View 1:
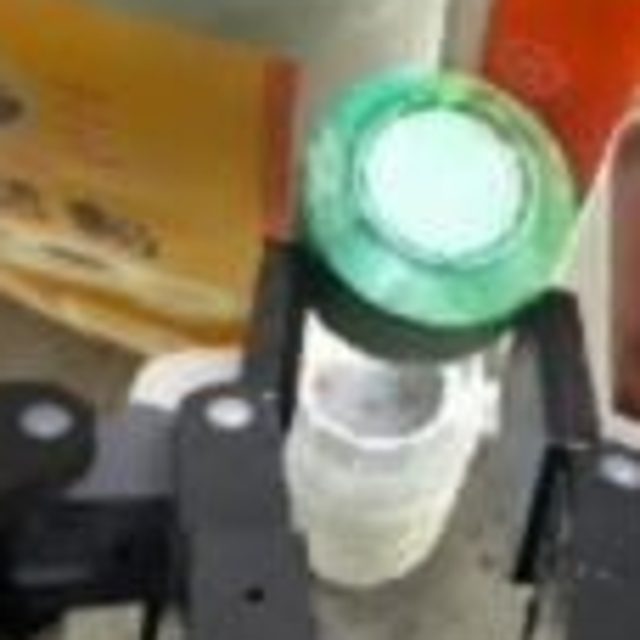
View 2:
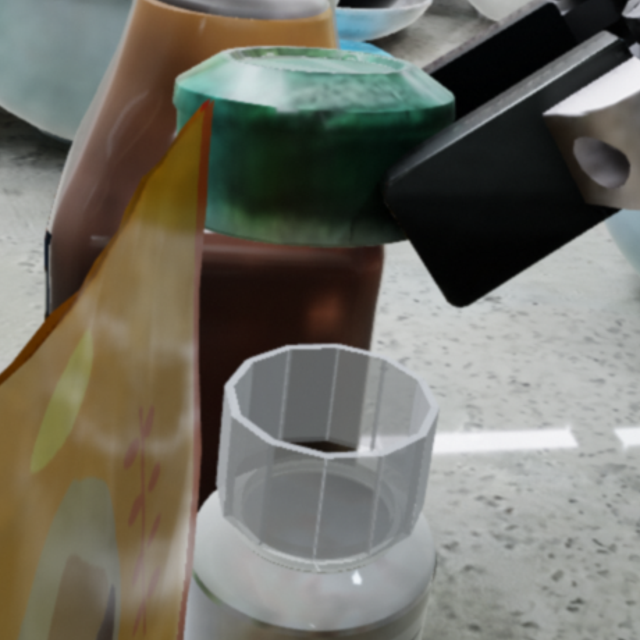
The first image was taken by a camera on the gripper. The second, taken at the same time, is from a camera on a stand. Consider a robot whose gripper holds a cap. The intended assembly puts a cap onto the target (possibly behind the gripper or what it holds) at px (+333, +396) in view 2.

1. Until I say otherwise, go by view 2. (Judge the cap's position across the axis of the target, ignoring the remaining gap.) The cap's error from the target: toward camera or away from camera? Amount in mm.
Away from camera, 1.4 mm.
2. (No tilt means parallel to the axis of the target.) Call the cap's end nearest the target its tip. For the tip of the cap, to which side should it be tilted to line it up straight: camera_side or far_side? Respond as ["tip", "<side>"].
["tip", "far_side"]
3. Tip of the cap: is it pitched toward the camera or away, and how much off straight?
Toward, 7°
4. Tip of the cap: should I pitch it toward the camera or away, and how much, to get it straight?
Away, 7°
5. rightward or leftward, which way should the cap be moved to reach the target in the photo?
rightward
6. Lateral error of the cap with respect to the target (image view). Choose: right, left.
Left
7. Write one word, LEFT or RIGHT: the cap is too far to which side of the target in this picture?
LEFT
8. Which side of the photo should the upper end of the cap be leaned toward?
The right.
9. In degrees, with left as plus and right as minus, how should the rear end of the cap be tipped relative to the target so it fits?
-4°
